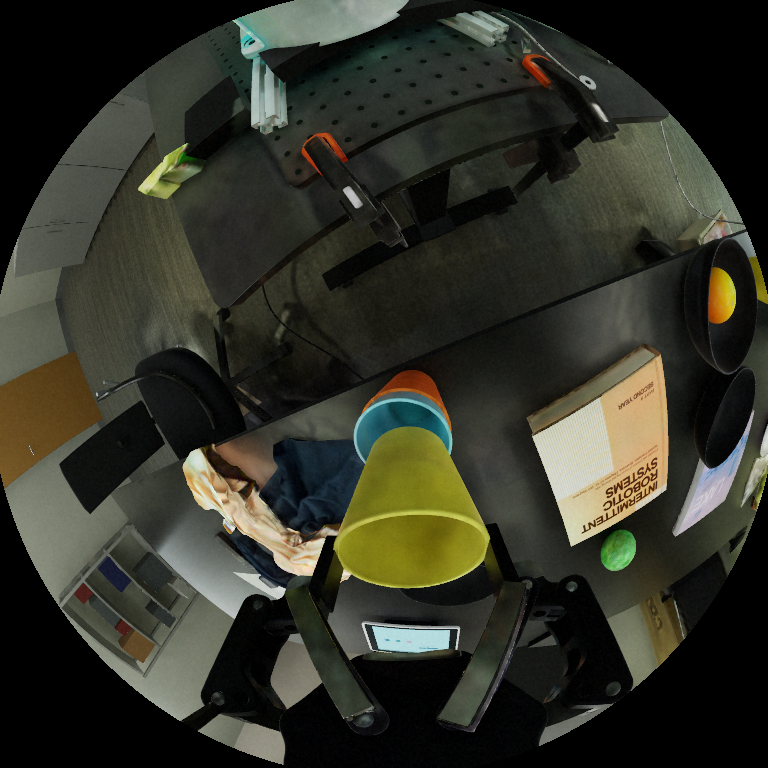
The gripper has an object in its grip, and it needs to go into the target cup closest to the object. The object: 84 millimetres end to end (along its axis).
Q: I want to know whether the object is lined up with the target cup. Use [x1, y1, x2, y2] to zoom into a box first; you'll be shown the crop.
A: [300, 390, 520, 610]
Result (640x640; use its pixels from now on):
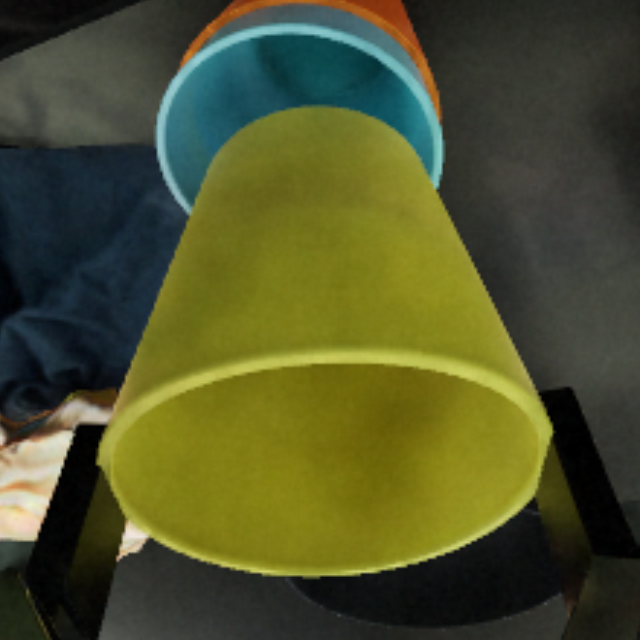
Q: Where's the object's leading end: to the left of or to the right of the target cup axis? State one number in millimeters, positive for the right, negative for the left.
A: 7
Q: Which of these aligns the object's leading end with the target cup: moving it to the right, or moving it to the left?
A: Left
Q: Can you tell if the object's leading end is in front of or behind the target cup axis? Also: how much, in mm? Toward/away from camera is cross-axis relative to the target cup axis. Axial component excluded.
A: In front, 1 mm
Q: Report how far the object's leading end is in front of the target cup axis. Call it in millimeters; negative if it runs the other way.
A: 1
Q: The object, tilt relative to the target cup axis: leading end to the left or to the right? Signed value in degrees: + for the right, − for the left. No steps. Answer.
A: -8
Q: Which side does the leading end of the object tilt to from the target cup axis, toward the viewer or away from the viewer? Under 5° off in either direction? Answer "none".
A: none
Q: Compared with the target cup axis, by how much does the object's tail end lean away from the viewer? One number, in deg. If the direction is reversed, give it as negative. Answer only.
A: 1
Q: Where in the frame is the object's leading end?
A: (315, 195)
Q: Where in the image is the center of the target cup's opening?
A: (296, 157)
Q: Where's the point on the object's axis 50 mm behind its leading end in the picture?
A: (321, 348)
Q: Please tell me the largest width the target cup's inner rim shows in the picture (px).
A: 272 px
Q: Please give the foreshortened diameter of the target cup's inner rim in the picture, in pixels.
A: 224 px
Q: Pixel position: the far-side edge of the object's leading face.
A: (297, 273)
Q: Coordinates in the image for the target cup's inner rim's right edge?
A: (430, 181)
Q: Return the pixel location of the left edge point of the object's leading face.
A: (204, 183)
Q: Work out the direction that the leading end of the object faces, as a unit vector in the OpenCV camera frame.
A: [0.04, -0.40, 0.92]
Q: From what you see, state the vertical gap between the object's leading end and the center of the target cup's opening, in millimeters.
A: 17 mm
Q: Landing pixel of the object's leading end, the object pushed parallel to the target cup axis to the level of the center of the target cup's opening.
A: (321, 157)
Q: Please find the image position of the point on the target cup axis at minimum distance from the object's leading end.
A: (288, 195)
